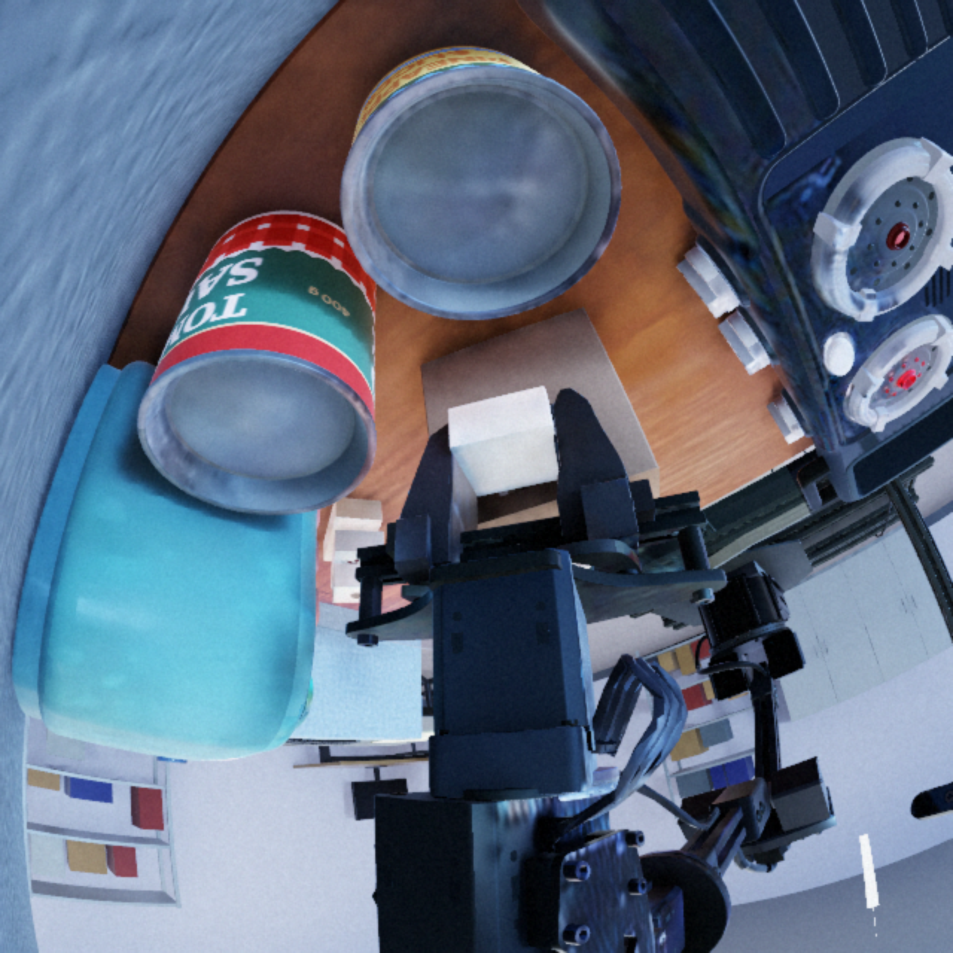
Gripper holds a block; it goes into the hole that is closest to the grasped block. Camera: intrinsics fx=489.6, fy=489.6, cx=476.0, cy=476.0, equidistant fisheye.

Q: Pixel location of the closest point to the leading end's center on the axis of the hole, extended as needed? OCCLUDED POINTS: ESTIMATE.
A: (537, 459)

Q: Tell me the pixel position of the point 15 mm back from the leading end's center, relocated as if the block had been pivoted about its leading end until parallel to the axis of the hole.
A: (506, 445)

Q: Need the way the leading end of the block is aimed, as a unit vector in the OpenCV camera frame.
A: [0.28, 0.52, 0.81]

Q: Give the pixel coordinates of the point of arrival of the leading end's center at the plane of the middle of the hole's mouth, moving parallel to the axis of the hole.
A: (520, 471)

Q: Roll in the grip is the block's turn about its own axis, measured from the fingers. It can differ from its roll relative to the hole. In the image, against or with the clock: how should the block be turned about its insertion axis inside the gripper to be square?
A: with the clock

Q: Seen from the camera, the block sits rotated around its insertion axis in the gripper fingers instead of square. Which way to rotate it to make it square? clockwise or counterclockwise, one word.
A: clockwise

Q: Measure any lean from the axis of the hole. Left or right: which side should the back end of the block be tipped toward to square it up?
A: Left

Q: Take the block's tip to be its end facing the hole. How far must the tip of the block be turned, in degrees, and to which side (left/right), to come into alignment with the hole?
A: 3 degrees, right

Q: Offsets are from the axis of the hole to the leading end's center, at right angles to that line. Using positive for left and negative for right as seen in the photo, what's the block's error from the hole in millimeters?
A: +7 mm

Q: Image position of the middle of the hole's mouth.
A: (538, 463)

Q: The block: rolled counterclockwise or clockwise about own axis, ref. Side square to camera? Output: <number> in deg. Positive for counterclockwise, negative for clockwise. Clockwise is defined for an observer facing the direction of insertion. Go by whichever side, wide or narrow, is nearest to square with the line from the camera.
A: -11

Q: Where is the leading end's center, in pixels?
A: (518, 468)

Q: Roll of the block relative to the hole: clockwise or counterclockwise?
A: clockwise

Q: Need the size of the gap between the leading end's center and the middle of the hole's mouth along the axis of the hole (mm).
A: 2

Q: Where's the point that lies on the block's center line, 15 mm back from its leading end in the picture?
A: (508, 443)
